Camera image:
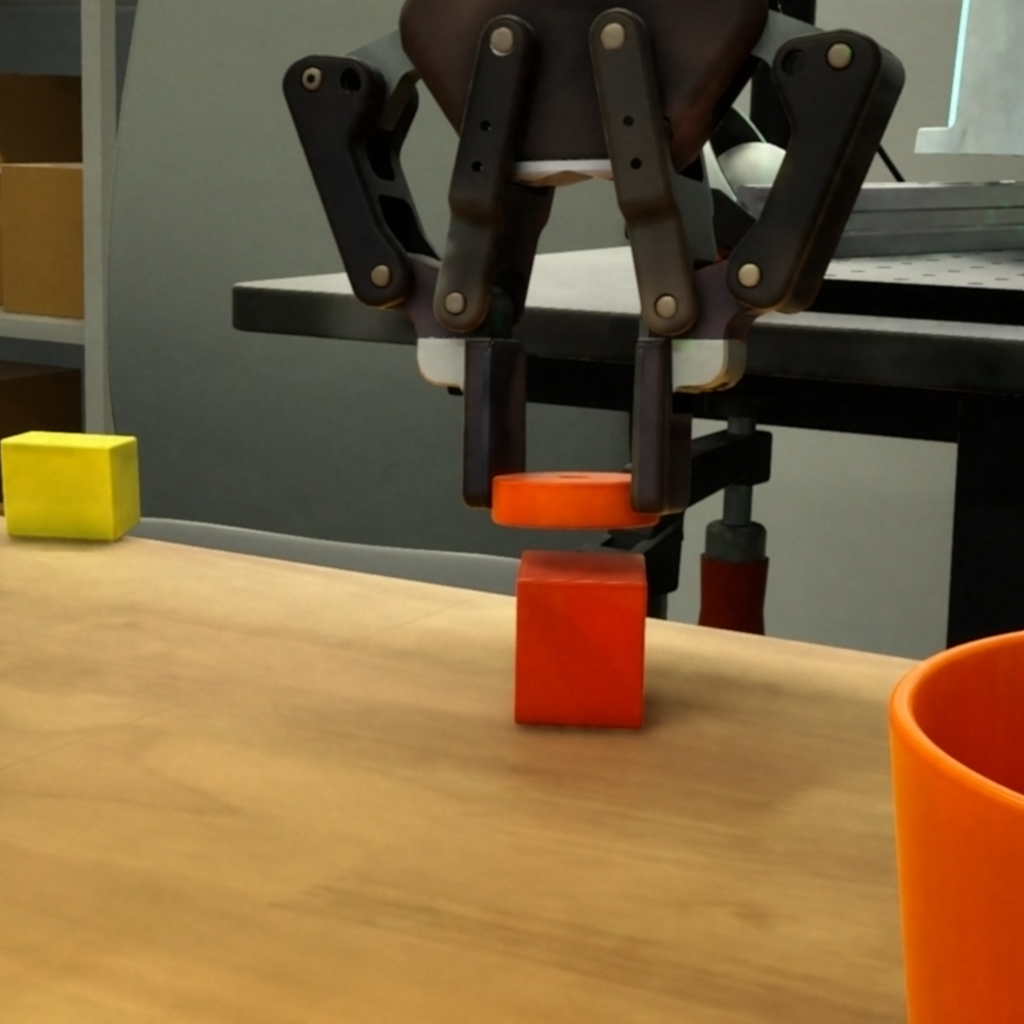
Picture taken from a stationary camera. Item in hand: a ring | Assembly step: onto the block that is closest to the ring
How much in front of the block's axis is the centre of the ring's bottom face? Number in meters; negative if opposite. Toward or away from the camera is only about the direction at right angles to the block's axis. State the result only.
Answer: -0.0015
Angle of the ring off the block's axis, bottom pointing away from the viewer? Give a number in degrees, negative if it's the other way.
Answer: -6.4
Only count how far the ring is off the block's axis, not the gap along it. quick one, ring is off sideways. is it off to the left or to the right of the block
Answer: to the left
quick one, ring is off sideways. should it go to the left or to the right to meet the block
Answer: to the right
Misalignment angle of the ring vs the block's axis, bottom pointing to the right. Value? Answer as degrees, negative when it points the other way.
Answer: 1.5
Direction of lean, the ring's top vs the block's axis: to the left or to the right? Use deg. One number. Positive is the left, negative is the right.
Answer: 1.5
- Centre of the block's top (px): (582, 565)
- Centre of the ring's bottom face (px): (575, 522)
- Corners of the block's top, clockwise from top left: (521, 547), (644, 552), (647, 583), (516, 579)
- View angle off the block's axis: 77.8°
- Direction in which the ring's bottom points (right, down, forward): [-0.01, 1.00, 0.08]
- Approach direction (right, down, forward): [-0.03, 0.98, 0.19]
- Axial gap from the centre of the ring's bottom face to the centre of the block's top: 0.0093 m
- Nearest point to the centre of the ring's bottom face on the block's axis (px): (584, 523)
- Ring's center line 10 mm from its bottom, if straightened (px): (577, 477)
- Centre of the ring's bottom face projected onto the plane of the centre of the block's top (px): (574, 563)
